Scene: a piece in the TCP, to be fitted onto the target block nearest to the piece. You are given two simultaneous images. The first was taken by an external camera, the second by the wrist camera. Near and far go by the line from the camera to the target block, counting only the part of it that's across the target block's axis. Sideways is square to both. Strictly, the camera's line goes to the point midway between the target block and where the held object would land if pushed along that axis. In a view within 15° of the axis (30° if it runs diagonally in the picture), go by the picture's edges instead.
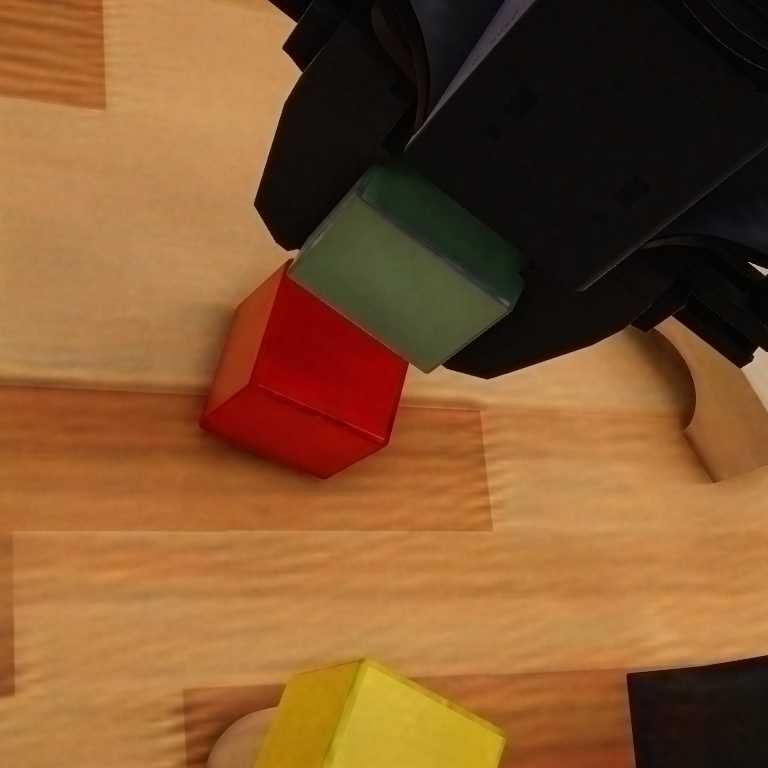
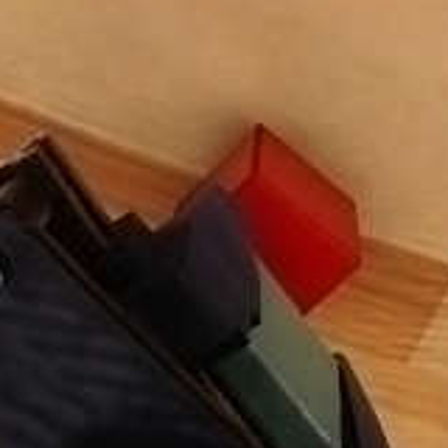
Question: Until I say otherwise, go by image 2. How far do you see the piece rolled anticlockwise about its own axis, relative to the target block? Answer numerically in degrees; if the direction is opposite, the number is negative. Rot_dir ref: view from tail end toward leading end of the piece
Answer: -14

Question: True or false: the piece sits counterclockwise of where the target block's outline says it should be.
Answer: False.

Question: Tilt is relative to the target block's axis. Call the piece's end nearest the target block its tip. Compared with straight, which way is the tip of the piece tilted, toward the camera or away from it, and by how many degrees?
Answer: Away from the camera, 4°

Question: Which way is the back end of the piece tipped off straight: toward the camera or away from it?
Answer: The back end is tipped toward the camera.

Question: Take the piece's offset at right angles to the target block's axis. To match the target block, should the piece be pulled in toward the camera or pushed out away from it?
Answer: Pushed out

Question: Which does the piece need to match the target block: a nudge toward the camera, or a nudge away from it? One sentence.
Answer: It needs a nudge away from the camera.
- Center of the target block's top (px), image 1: [340, 350]
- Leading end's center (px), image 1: [392, 263]
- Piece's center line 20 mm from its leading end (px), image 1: [447, 210]
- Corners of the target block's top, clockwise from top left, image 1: [291, 253], [423, 315], [390, 447], [249, 387]
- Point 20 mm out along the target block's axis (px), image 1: [387, 316]
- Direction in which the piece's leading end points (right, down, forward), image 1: [-0.43, 0.34, 0.84]
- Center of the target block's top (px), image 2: [260, 267]
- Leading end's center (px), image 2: [219, 342]
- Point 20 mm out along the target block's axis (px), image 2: [257, 319]
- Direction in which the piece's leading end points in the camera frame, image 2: [0.03, -0.15, 0.99]
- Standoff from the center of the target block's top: 36.5 mm
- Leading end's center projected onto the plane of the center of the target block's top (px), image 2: [233, 242]
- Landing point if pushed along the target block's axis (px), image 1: [304, 331]

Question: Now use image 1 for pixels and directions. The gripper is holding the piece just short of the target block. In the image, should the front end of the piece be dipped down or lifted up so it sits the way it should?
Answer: up

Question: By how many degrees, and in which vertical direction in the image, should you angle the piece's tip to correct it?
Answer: 3° up

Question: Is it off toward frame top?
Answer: Yes

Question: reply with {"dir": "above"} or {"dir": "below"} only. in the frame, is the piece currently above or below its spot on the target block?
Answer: {"dir": "above"}
